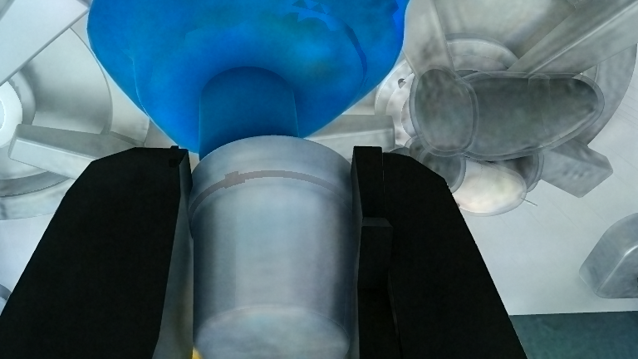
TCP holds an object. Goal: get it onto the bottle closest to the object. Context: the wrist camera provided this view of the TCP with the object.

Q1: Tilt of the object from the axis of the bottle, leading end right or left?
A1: right
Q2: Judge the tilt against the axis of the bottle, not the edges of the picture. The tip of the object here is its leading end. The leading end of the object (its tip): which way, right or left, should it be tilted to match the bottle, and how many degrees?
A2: Left, 4°
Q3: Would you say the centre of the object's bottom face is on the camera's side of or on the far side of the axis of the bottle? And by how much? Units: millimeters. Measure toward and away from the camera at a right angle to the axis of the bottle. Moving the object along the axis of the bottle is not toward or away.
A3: camera's side, 1.6 mm
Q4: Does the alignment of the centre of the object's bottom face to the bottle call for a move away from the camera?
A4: yes
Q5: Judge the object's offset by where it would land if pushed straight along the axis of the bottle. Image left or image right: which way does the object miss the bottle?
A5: Image right
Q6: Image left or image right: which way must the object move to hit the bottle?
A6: Image left
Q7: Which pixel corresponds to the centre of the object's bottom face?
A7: (276,193)
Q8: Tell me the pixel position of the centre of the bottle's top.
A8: (250,158)
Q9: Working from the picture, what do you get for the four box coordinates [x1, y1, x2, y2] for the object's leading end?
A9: [187, 132, 363, 244]
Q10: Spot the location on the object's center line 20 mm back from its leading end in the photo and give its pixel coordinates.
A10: (272,319)
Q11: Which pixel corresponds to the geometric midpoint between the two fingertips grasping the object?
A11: (277,192)
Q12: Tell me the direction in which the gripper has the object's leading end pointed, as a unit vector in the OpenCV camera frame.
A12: [-0.02, -0.76, 0.65]
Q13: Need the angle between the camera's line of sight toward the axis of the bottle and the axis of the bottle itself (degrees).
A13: 48°
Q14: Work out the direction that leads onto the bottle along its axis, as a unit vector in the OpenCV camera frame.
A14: [-0.10, -0.76, 0.64]
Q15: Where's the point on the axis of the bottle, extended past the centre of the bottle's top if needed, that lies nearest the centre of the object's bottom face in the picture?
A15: (252,202)
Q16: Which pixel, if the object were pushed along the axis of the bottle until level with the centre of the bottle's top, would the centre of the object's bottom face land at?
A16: (272,150)
